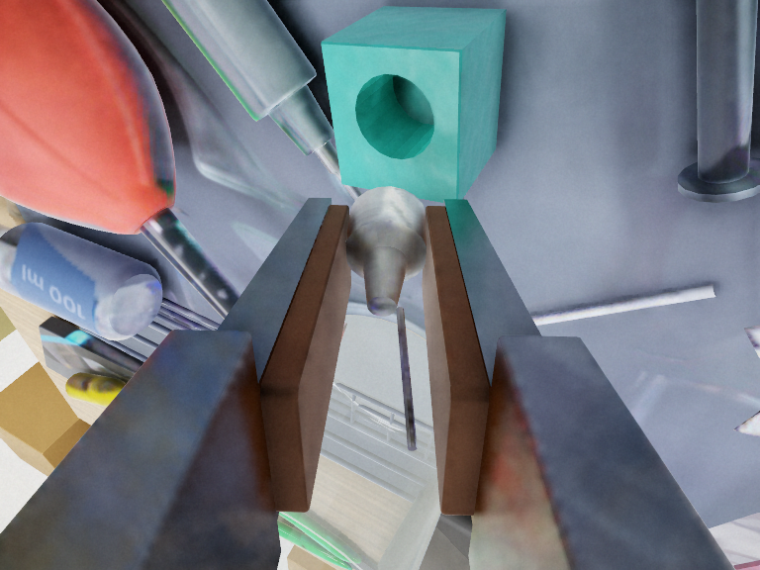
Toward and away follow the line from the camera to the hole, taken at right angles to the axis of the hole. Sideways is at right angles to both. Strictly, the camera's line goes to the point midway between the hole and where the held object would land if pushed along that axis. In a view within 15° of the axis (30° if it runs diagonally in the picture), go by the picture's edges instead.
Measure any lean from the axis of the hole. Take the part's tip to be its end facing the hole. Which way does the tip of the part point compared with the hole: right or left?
Left
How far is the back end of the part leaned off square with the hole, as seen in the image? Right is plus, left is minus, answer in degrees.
19.6°
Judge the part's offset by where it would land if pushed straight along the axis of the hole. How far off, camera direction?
1 mm too far from the camera.
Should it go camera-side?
Yes.
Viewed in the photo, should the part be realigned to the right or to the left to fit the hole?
Left
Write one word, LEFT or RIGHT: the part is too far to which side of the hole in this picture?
RIGHT
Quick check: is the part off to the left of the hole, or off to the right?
It's off to the right.
